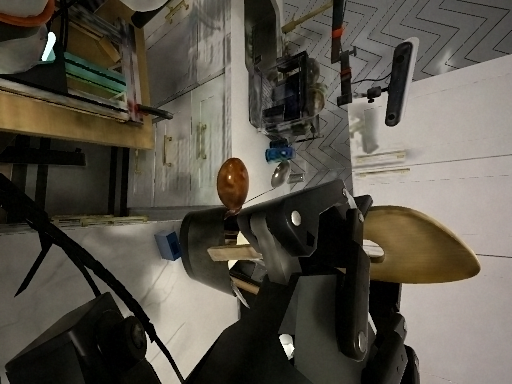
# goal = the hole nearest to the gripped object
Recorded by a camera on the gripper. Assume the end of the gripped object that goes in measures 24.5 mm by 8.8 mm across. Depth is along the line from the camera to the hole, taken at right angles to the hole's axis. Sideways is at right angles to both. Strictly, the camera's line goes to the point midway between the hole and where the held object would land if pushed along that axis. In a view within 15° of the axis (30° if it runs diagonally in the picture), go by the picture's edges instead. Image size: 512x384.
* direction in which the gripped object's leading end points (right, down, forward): [-0.64, 0.29, 0.71]
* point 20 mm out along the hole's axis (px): (181, 248)
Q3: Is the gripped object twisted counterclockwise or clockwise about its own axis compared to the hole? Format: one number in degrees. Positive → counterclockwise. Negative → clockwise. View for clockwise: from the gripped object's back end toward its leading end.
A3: +4
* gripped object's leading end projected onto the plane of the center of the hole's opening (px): (175, 247)
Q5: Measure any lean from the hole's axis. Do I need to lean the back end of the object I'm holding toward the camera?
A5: No.
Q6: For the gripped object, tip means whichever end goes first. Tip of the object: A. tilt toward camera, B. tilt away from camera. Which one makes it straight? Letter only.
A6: A
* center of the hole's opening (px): (175, 247)
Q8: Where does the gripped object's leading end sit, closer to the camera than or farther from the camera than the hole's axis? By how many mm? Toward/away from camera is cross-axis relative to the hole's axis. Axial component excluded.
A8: Unclear from this view: probably between 7.0 mm closer and 4.0 mm farther. A closer look or another angle would help.
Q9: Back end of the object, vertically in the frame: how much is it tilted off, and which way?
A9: 6°, up
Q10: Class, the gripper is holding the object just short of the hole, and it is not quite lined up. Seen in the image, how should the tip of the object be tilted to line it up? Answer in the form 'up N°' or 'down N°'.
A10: up 6°
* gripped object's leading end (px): (211, 253)
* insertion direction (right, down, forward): [-0.86, 0.06, 0.50]
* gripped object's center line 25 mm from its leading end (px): (218, 253)
